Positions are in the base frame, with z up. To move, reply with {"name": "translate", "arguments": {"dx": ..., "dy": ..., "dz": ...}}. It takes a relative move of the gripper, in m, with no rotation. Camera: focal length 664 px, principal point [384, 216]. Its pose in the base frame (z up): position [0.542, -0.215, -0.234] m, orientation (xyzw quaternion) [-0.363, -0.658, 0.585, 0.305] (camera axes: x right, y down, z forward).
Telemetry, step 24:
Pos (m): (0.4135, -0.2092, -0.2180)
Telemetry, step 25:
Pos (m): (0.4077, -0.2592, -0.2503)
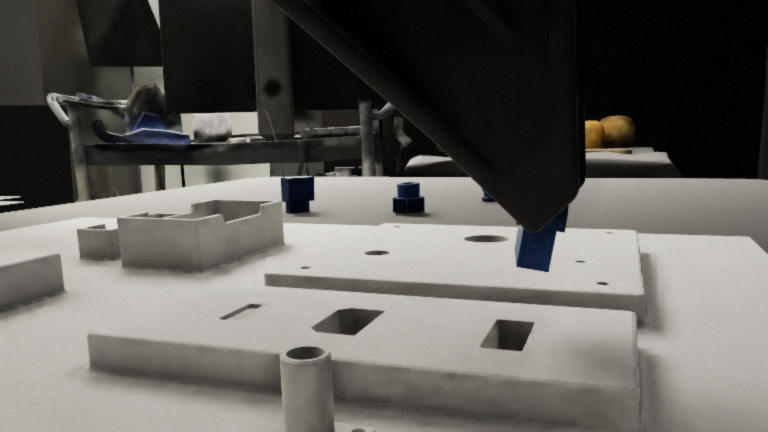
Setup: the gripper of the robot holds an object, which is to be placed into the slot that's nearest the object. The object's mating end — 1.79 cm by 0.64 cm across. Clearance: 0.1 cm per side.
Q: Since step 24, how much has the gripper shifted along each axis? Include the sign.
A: (-0.0058, -0.0500, -0.0323)
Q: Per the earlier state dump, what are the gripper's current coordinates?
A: (0.4077, -0.2592, -0.2503)
